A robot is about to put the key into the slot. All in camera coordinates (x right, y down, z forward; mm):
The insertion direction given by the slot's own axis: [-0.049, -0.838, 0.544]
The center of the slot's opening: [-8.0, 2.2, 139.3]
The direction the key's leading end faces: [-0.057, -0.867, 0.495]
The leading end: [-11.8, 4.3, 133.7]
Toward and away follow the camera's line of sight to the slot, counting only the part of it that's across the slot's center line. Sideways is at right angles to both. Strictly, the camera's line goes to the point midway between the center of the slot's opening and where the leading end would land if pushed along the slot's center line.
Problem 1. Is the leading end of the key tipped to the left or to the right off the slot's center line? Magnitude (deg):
Left, 1°
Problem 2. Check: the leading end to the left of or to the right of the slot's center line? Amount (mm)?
Left, 4.3 mm
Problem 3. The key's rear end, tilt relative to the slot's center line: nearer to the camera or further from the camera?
Further
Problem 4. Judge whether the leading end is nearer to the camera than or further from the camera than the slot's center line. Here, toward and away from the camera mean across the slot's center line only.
Nearer
